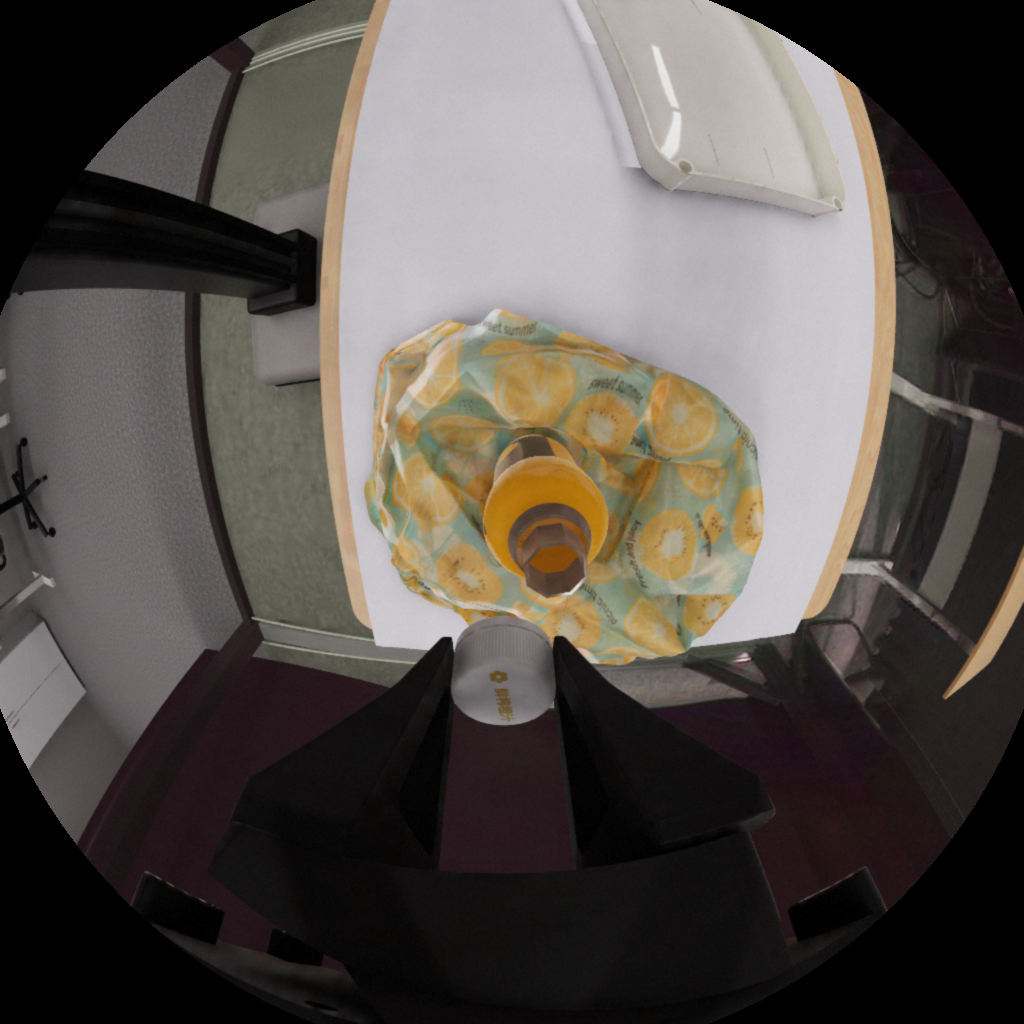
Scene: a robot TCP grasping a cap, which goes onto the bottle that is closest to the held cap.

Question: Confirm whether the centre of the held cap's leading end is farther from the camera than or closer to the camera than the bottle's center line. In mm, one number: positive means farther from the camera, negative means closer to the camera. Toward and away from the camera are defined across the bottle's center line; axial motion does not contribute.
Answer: 9.0

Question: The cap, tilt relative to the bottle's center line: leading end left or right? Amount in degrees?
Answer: Right, 0.3°

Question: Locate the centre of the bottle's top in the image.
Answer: (556, 570)

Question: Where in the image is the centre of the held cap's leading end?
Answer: (503, 652)

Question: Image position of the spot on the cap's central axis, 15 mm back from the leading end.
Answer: (503, 687)

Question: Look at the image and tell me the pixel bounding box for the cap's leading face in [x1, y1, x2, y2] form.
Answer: [455, 615, 552, 683]

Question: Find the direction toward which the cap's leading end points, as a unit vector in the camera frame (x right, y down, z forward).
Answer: [-0.01, -0.40, 0.92]

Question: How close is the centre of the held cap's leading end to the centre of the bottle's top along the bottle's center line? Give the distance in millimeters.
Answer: 32.1 mm

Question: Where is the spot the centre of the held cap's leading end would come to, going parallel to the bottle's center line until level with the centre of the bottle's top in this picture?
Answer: (504, 595)
